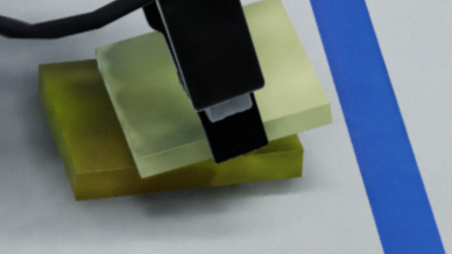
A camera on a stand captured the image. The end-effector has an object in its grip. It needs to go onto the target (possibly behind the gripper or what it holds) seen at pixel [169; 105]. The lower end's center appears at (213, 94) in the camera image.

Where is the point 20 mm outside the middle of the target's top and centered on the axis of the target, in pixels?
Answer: (170, 63)
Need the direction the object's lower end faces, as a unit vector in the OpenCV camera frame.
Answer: [0.16, 0.77, 0.62]
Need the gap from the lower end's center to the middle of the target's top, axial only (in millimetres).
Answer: 16.9
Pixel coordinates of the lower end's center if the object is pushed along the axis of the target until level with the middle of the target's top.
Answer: (211, 130)
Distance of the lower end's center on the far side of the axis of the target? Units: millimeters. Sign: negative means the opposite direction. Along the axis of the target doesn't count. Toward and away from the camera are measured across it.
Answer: -15.9
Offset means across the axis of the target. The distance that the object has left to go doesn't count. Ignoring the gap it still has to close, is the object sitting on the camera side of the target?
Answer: Yes
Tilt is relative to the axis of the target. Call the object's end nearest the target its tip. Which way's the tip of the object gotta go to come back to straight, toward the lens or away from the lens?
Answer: Toward
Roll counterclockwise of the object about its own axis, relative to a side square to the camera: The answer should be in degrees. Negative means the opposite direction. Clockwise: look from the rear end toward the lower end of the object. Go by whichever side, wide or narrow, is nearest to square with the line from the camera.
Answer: 7.3
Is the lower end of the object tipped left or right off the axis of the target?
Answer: Right
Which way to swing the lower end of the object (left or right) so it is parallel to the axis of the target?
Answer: Left
